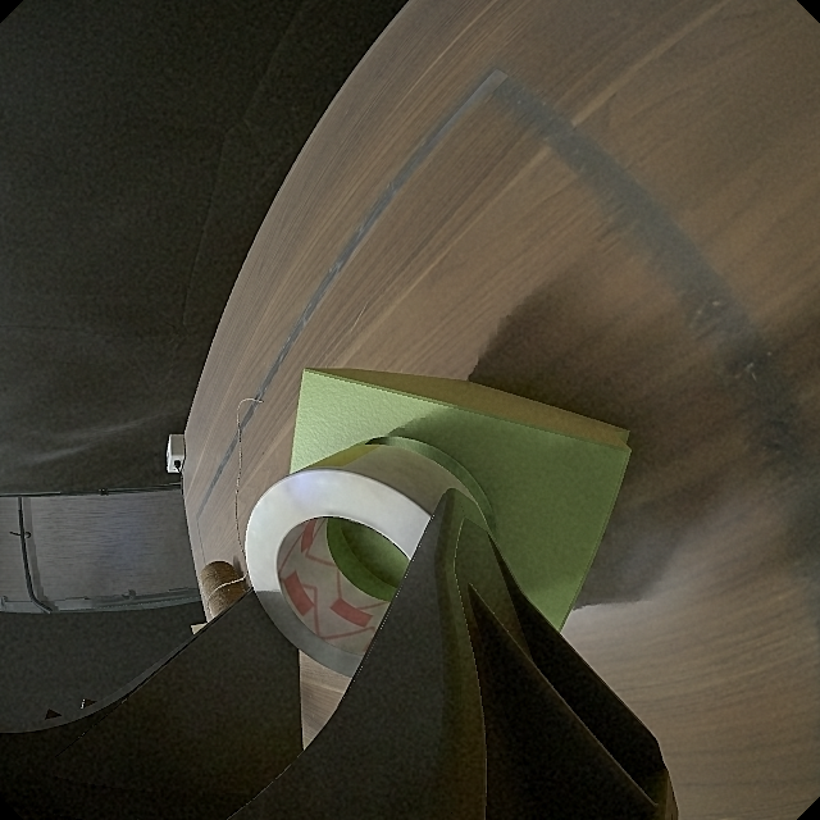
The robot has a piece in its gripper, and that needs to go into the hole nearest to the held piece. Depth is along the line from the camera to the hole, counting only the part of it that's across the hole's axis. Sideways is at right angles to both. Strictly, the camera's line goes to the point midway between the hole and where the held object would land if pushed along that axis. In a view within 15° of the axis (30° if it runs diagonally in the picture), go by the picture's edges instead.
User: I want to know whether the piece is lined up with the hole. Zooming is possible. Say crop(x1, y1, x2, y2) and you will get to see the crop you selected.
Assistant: crop(220, 380, 600, 760)
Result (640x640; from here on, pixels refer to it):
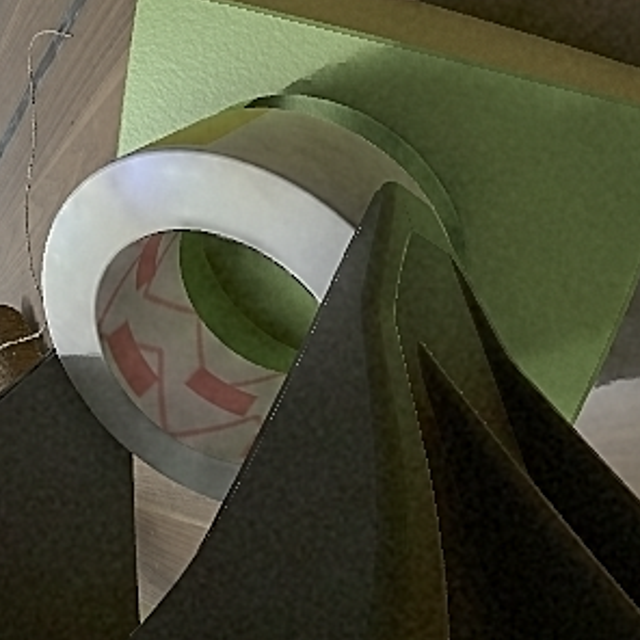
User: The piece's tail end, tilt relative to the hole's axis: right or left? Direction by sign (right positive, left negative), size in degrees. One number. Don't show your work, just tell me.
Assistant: 3
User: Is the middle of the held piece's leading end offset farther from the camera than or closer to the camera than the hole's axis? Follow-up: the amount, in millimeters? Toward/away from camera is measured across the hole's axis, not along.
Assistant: 0 mm
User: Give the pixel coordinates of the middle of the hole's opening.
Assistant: (298, 260)
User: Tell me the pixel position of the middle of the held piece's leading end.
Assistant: (279, 280)
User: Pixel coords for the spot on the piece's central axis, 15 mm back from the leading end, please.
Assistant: (246, 319)
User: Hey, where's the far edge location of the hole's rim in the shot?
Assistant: (209, 345)
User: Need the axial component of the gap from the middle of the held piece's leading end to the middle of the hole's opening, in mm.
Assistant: 10
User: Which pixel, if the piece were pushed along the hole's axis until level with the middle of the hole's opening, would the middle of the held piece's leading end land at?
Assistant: (299, 260)
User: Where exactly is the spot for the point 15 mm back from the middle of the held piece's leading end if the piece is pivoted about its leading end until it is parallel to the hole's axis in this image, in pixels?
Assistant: (243, 315)
